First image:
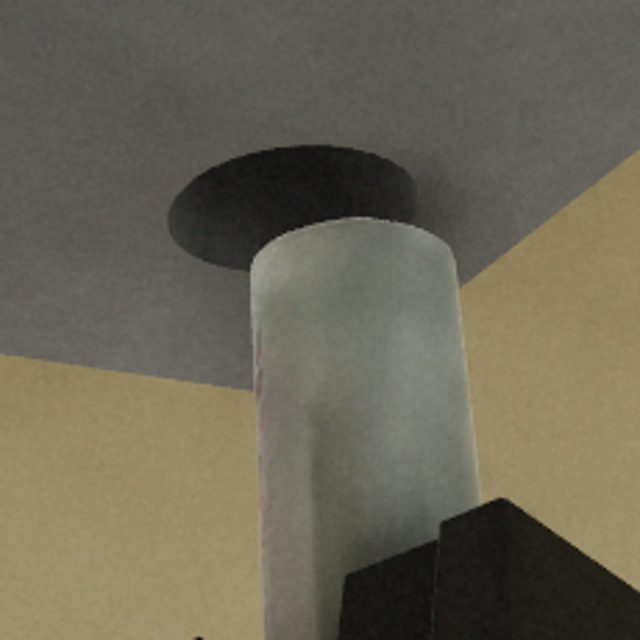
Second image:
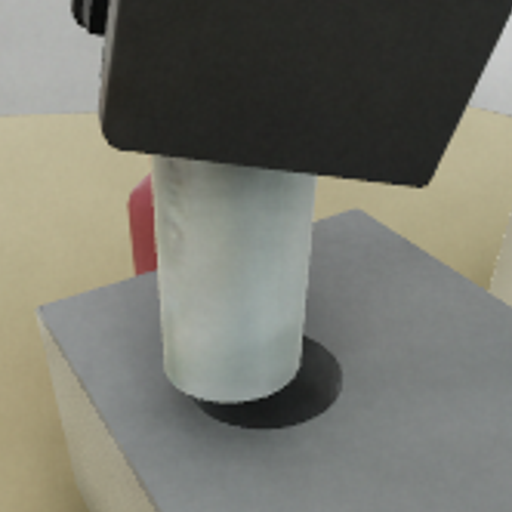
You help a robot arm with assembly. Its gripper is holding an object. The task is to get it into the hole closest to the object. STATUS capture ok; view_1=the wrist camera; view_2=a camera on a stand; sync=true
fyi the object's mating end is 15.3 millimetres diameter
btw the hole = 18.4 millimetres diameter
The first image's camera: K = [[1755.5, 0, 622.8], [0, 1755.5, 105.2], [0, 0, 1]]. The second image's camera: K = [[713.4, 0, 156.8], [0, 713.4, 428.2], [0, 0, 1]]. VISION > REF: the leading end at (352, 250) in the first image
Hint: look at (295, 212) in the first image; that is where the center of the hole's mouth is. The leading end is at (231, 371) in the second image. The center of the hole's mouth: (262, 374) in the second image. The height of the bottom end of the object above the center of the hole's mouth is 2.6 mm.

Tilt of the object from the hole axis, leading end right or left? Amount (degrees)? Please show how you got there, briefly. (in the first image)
Leading end at (352, 250)
20 mm back along its center line: (367, 507)
If it were straight, that would be at (380, 504)
The difference has a component of 13.5 px left
At about 14.77 px/mm, that's 13.5 / 14.77 = 0.9 mm
Its back end leans asin(0.9 / 20) = 3° that way, so its leading end points right
So: Right, 3 degrees
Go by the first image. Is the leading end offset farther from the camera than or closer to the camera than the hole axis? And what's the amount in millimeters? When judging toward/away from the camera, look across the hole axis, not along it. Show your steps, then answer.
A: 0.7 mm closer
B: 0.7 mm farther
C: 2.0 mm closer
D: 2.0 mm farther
The first image: leading end at (352, 250), hole at (295, 212)
The second image: leading end at (231, 371), hole at (262, 374)
Let g be the gap along the axis, d the offset away from the first image's camera, and s the offset to the right in the first image
s ≈ 3.8 mm
In the first image it looks 3.2 mm out along the axis: 0.86 g + 0.5 d - 0.01 s = 3.2
In the second image it looks -3.4 mm across the axis (right is positive): -0.91 d - 0.41 s = -3.4
Solving: g = 2.6 mm, d = 2.0 mm
So: D
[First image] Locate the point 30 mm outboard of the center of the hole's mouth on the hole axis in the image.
(332, 609)
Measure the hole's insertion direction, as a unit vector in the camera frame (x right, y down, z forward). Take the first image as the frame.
[-0.18, -0.83, 0.53]
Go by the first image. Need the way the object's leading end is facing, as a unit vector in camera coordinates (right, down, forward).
[-0.13, -0.84, 0.53]
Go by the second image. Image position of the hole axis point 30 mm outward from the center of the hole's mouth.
(268, 109)
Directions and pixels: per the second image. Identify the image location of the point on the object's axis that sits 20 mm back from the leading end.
(231, 199)
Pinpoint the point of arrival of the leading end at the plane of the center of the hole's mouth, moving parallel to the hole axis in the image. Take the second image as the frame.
(231, 389)
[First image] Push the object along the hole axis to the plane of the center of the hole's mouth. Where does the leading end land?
(348, 220)
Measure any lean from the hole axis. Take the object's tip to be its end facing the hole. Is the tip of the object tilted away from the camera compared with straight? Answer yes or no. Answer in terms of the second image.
no
